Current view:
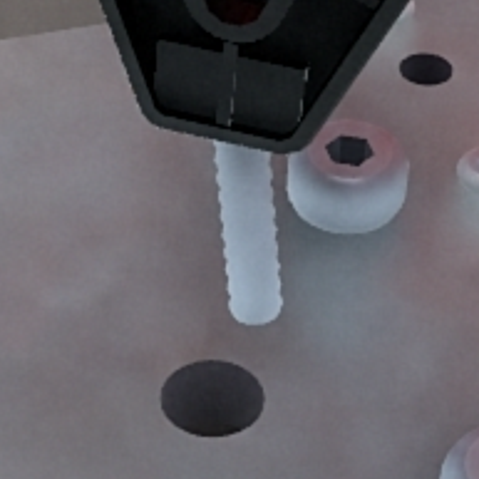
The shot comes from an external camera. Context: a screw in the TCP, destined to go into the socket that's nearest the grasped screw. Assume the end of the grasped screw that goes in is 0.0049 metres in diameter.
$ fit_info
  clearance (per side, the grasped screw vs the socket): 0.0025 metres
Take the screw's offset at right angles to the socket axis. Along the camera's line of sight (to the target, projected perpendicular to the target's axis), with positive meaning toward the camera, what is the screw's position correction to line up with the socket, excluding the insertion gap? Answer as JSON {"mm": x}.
{"mm": 3.3}

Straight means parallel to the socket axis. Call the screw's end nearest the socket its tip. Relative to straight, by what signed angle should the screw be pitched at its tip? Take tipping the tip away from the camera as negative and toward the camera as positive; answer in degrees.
-11°

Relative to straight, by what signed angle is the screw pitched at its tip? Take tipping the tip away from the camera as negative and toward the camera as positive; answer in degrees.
+11°

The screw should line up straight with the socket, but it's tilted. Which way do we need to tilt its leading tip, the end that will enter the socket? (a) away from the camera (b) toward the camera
a

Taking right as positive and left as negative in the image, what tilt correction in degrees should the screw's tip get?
-6°

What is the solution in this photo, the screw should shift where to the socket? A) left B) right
A
